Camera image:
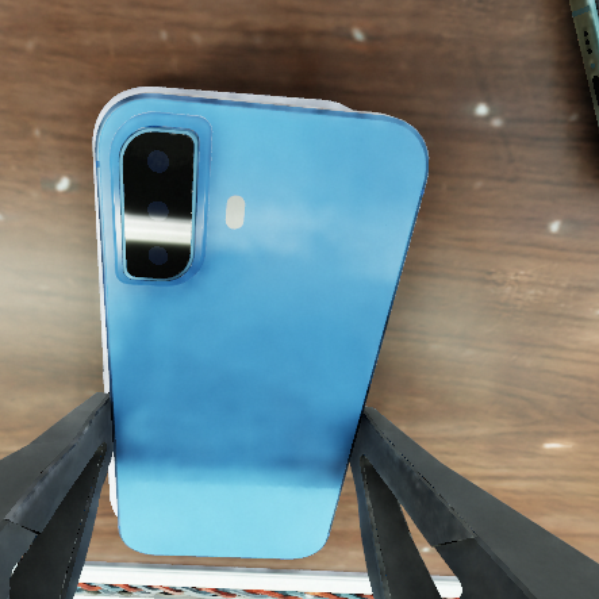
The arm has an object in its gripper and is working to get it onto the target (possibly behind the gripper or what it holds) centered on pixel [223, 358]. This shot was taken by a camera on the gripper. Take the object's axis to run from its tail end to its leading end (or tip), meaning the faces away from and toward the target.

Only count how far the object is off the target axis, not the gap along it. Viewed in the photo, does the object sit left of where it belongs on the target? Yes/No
No
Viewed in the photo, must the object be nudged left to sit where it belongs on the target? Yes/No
Yes
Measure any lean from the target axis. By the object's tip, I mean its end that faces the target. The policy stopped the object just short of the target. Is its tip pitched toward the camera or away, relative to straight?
Its tip is pitched toward the camera.
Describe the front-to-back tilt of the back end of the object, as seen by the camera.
Leaning away from the camera
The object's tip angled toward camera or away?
toward
